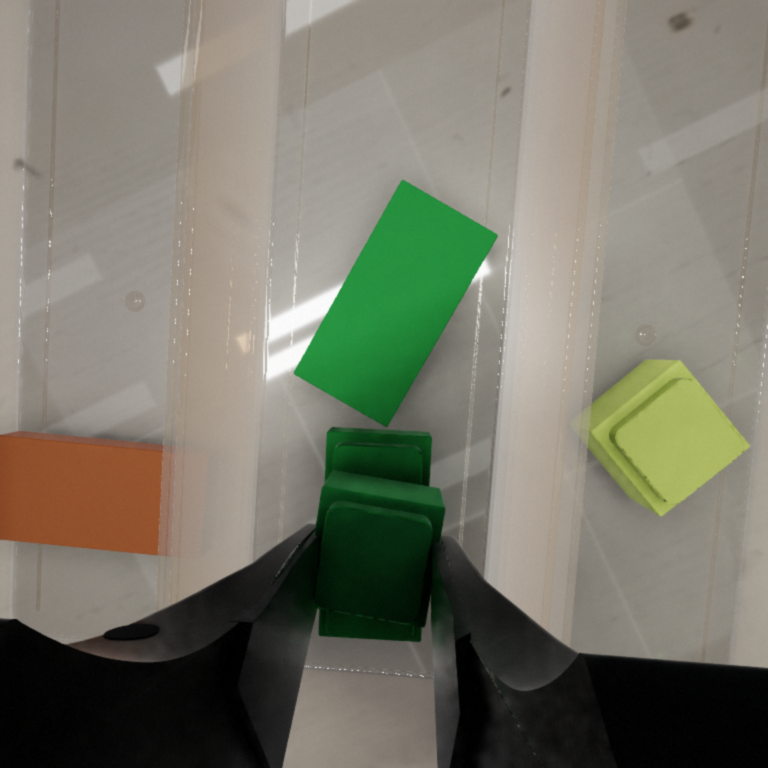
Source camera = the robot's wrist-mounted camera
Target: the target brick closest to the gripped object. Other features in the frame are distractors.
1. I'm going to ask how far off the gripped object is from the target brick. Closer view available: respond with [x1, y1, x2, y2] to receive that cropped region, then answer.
[160, 298, 630, 768]
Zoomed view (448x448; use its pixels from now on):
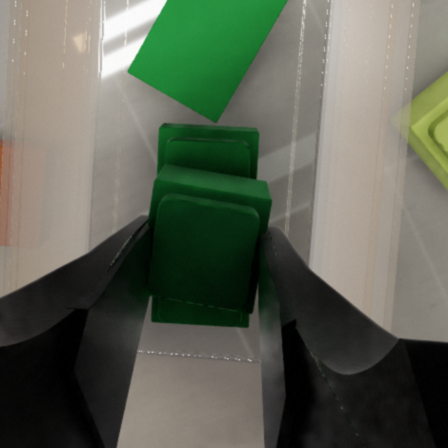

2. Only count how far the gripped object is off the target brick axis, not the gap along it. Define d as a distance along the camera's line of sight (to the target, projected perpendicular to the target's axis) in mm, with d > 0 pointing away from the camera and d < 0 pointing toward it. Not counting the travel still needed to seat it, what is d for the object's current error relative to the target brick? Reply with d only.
-4.2

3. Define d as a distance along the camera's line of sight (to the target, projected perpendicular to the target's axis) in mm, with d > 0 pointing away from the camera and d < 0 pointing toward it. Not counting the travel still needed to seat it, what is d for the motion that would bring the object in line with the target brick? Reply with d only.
4.2

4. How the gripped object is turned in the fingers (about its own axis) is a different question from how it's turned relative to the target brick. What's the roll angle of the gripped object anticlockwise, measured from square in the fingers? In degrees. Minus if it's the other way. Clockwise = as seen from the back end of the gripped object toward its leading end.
-7

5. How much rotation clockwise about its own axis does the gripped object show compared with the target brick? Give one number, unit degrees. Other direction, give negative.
7

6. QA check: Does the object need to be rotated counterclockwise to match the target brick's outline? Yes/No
Yes

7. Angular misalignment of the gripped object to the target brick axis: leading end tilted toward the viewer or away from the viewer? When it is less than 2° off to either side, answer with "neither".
neither

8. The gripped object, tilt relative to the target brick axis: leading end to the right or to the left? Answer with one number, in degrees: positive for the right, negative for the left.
1
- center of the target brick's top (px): (203, 234)
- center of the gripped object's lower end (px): (207, 222)
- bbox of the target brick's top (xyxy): [156, 138, 251, 328]
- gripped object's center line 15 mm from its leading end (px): (204, 241)
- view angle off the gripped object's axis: 20°
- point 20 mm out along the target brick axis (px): (200, 262)
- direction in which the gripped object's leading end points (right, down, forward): [0.04, -0.06, 1.00]
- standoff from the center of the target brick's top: 1.3 mm
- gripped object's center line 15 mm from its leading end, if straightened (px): (205, 241)
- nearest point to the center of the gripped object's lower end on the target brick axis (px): (203, 236)
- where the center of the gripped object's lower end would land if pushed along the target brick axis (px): (207, 221)
